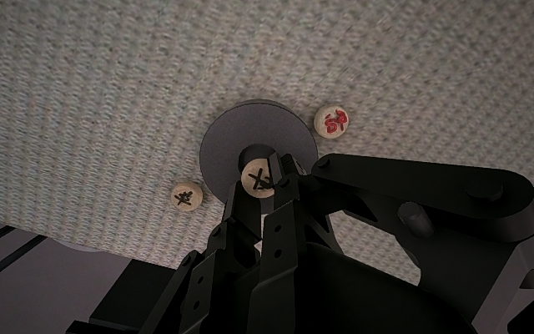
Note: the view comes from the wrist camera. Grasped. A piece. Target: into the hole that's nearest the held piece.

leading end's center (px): (261, 174)
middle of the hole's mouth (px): (259, 164)
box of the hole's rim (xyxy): [237, 143, 280, 183]
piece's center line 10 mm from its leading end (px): (261, 181)
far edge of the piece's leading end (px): (260, 190)
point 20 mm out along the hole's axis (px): (258, 175)
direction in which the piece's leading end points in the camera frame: [-0.05, -0.42, 0.90]
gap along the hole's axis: 12 mm
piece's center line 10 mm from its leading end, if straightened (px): (261, 180)
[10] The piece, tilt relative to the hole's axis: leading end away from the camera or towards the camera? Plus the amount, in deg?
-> towards, 4°
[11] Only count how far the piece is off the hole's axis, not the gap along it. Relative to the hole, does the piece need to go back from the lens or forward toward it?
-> Forward toward the lens, 3 mm.
